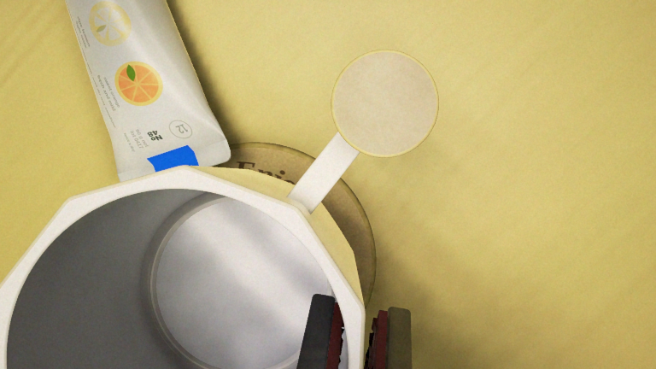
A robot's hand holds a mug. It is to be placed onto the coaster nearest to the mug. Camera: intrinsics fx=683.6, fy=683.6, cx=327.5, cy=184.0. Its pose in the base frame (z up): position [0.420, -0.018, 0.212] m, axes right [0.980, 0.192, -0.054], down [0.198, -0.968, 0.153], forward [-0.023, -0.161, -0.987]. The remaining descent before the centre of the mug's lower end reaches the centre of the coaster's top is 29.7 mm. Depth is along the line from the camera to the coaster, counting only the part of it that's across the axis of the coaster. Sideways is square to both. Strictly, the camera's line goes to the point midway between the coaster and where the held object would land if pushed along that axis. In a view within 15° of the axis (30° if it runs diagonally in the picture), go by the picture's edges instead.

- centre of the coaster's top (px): (255, 263)
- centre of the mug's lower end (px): (243, 283)
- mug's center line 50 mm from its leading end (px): (220, 310)
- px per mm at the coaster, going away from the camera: 2.3
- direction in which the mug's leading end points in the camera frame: [0.02, -0.02, 1.00]
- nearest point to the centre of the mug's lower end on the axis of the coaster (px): (243, 284)
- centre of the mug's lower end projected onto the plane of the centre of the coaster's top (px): (256, 262)
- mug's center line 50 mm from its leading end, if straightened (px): (214, 332)
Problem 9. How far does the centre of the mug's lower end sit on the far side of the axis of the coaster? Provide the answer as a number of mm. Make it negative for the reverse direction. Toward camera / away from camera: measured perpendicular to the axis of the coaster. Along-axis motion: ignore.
-0.5
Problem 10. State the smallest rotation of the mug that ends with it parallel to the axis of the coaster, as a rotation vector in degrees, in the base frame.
[8, -1, 0]
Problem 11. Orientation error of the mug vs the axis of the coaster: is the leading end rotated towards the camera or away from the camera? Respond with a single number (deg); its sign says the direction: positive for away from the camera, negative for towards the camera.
+8
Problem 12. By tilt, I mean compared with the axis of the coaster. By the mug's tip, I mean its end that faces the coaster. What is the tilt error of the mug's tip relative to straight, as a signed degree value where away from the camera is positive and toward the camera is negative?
+8°
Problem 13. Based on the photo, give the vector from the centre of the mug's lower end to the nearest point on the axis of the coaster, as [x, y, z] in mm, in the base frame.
[-0.2, -0.4, 0.0]
